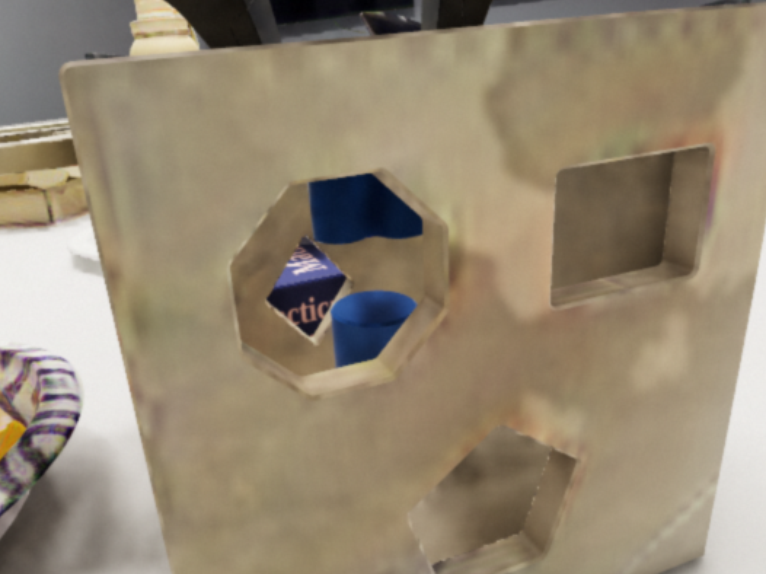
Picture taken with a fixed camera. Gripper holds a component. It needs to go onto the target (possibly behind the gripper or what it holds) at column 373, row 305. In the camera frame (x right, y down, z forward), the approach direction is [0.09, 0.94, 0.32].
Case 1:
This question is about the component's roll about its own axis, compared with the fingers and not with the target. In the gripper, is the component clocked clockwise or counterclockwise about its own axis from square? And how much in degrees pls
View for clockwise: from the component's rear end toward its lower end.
Counterclockwise, 3°
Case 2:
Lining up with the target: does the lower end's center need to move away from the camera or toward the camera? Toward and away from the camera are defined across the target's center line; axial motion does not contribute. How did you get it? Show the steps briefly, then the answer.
Lower end at (369, 225), target at (373, 305)
Gap along the axis ≈ 26.0 mm
Pushed straight on, it lands at (373, 298)
Its miss has a component of 6.8 px away from the camera
Scale that way ≈ 1.16 px/mm
Offset = 6.8 / 1.16 = 5.9 mm
Answer: Toward
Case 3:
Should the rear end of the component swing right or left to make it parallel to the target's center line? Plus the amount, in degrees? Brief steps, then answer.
Lower end at (369, 225)
10 mm back along its center line: (367, 195)
If it were straight, that would be at (368, 195)
The difference has a component of 0.4 px left
At about 3.14 px/mm, that's 0.4 / 3.14 = 0.1 mm
Its rear end leans asin(0.1 / 10) = 1° that way, so its lower end points right
Answer: Right, 1°
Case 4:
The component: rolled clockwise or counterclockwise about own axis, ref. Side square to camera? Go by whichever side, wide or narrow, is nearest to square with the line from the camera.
Counterclockwise
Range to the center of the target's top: 18.1 cm
